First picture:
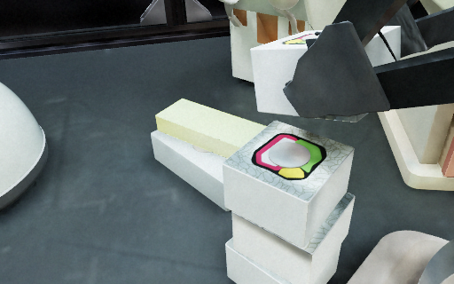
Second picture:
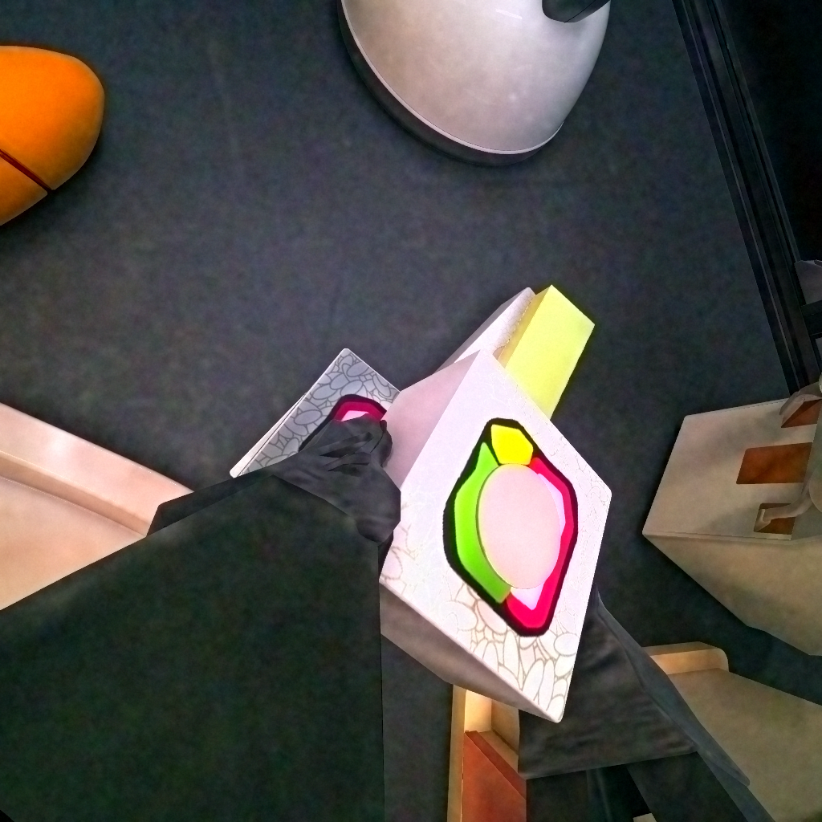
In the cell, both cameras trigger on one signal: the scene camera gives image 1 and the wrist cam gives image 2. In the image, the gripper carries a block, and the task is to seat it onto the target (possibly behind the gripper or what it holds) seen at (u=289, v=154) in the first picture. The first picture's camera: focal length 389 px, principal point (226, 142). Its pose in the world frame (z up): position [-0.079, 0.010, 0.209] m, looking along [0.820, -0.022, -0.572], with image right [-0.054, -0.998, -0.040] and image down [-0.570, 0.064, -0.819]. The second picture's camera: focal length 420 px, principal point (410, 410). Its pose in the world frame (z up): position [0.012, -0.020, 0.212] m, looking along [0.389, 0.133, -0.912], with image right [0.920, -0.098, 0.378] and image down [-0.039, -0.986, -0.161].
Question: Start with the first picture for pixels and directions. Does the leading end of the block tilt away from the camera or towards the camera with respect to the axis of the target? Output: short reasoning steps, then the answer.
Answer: Leading end at (328, 102)
10 mm back along its center line: (327, 75)
If it were straight, that would be at (331, 77)
The difference has a component of 2.6 px away from the camera
At about 1.23 px/mm, that's 2.6 / 1.23 = 2.1 mm
Its back end leans asin(2.1 / 10) = 12° that way, so its leading end points towards the camera
Answer: Towards

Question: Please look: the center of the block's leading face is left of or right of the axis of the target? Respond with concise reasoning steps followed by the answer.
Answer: Leading end at (328, 102), target at (289, 154)
Gap along the axis ≈ 19.0 mm
Pushed straight on, it lands at (323, 145)
Its miss has a component of 33.0 px right
Scale that way ≈ 2.64 px/mm
Offset = 33.0 / 2.64 = 12.5 mm
Answer: Right

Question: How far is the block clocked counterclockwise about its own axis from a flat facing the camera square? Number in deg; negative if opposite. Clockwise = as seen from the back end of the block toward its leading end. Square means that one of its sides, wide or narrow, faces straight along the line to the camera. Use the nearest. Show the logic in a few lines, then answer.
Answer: Across its leading end, its midline runs from (285, 99) to (380, 106)
Square to the camera, that would run from (276, 106) to (384, 98)
So it's rolled about 29° clockwise
Answer: -29

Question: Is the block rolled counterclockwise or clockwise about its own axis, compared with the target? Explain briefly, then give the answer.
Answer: Across its leading end, its midline runs from (285, 99) to (380, 106)
Matched to the target, that would run from (283, 100) to (381, 106)
So it's rolled about 2° clockwise
Answer: Clockwise

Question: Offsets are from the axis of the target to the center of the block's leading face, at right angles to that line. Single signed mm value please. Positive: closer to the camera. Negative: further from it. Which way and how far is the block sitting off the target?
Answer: -7.8

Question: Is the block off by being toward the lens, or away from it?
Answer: Away from the lens, 7.8 mm.

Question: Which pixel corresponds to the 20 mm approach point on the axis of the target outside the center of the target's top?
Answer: (292, 108)

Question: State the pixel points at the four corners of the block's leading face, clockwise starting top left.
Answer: (256, 113), (309, 87), (400, 91), (356, 125)

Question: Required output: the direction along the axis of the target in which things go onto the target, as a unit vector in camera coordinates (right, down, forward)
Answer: [0.04, 0.82, 0.57]

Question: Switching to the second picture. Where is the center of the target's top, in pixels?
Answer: (364, 457)

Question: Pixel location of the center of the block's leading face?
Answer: (421, 525)

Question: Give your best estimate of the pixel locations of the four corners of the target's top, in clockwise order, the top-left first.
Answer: (346, 344), (465, 443), (384, 576), (238, 475)

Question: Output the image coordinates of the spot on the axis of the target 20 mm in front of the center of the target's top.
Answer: (395, 450)

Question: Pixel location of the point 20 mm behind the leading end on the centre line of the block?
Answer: (502, 519)

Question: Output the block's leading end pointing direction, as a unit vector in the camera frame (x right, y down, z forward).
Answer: [-0.58, 0.26, 0.77]

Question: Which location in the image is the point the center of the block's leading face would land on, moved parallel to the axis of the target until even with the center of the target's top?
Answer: (387, 518)
